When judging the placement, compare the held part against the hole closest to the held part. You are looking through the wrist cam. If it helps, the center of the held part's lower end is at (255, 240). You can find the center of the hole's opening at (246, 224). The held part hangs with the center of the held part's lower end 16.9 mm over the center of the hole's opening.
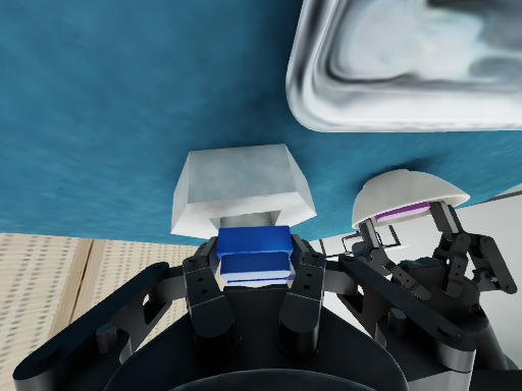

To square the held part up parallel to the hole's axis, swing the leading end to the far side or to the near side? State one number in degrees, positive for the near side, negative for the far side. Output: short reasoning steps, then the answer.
If it were straight, the held part would be seen about 79° from end-on
It's seen about 68° from end-on
Its rear end leans 79 - 68 = 11° to the near side, so its leading end points to the far side
Answer: 11
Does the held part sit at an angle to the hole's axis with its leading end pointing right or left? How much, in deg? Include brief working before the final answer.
Leading end at (255, 240)
30 mm back along its center line: (255, 272)
If it were straight, that would be at (259, 272)
The difference has a component of 3.2 px left
At about 1.1 px/mm, that's 3.2 / 1.1 = 2.9 mm
Its rear end leans asin(2.9 / 30) = 6° that way, so its leading end points right
Answer: Right, 6 degrees
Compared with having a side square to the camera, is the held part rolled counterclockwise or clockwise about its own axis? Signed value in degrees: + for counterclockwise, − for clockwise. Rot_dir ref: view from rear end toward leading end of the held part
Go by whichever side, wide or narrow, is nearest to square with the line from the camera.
1
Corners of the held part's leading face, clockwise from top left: (218, 227), (289, 224), (282, 249), (229, 251)
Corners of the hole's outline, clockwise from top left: (208, 218), (281, 209), (273, 228), (220, 235)
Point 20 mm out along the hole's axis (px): (249, 244)
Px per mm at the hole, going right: 1.0
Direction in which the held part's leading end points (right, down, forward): [-0.05, -0.80, 0.60]
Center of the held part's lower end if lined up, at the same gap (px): (248, 240)
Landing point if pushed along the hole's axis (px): (253, 223)
